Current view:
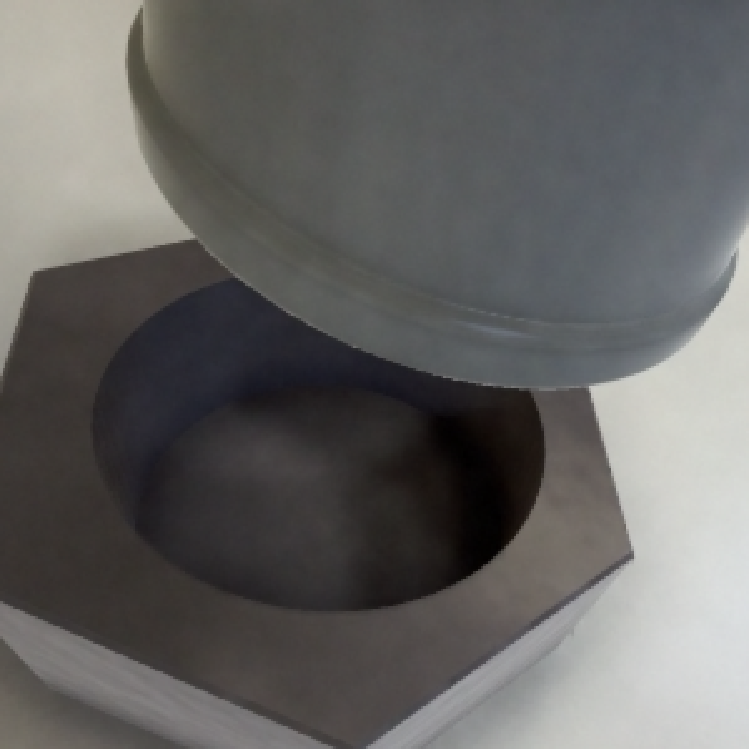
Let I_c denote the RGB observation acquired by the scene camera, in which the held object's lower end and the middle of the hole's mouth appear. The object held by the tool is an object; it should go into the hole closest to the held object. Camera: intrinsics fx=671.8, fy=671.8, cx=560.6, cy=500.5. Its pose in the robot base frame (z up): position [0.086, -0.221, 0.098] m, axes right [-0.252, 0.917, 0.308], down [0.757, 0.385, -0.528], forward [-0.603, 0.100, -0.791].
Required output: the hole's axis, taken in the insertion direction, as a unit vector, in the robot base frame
[0.00, 0.00, -1.00]

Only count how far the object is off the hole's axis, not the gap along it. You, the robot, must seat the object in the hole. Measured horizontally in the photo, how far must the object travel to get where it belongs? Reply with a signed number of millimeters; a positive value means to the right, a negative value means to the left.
-7.8 mm

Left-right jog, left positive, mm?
7.8 mm

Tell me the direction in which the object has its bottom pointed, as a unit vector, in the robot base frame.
[0.02, -0.04, -1.00]

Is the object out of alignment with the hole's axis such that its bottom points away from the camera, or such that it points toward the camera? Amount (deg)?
Toward, 0.2 deg

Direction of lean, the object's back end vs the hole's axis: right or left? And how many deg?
Right, 2.7 deg

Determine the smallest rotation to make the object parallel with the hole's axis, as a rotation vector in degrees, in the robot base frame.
[2, 1, 0]

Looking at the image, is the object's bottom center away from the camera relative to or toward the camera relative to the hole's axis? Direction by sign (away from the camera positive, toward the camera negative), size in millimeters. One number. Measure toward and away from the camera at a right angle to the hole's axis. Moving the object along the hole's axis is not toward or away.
-1.0

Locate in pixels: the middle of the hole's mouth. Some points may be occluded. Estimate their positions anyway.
(343,415)

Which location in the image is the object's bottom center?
(463,182)

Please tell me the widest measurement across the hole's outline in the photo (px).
455 px

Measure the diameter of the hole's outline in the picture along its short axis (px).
339 px

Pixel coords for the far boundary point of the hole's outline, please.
(368,277)

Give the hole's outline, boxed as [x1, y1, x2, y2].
[92, 270, 544, 610]

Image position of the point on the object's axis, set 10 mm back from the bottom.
(497,54)

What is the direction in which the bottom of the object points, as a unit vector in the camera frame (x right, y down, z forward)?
[-0.35, 0.52, 0.78]

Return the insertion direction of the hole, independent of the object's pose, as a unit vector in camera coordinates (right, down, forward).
[-0.31, 0.53, 0.79]

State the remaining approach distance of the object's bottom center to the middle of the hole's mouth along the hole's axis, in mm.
33.3 mm

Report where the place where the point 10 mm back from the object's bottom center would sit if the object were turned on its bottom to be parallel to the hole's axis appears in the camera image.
(491,52)

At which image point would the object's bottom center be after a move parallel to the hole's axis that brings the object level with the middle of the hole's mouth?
(409,433)
